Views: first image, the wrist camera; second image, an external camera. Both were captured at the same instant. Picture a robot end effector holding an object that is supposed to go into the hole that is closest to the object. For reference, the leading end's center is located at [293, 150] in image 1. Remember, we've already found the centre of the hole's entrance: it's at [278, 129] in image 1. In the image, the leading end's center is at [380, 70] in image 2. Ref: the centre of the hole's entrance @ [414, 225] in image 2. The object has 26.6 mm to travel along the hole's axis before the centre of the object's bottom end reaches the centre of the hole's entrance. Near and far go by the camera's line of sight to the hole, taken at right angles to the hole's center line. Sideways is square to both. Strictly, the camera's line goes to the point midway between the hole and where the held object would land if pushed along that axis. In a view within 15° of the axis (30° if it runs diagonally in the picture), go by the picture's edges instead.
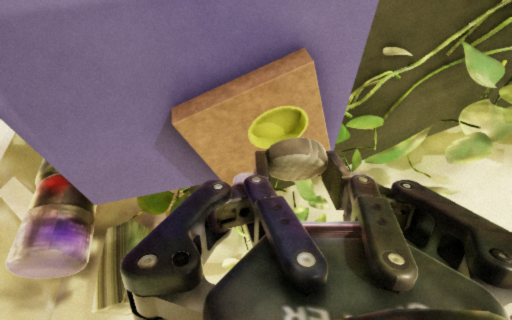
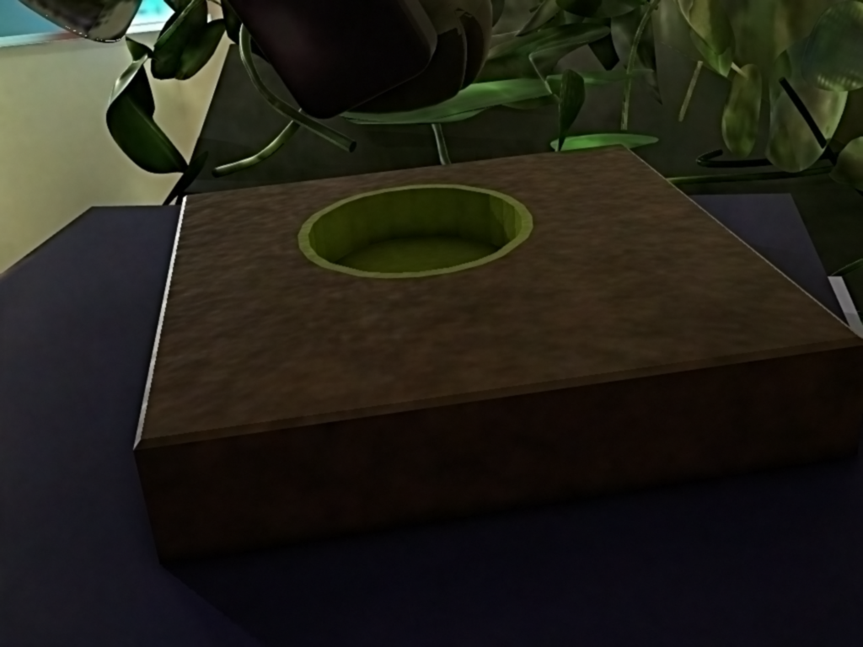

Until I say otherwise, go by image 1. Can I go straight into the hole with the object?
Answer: Not yet. Swing the object's back end 13.8 degrees right and 2.8 degrees towards the camera, pivoting on its leading end. Move the object 0.4 cm left and 0.3 cm away from the camera. Then guide it straight in.
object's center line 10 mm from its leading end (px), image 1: [294, 163]
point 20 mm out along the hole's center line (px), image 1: [286, 148]
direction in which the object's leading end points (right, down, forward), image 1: [-0.01, -0.84, 0.54]
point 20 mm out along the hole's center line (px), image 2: [404, 112]
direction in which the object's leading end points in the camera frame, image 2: [-0.01, 0.78, 0.62]
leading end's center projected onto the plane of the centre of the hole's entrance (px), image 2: [394, 221]
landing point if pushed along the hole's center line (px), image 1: [282, 124]
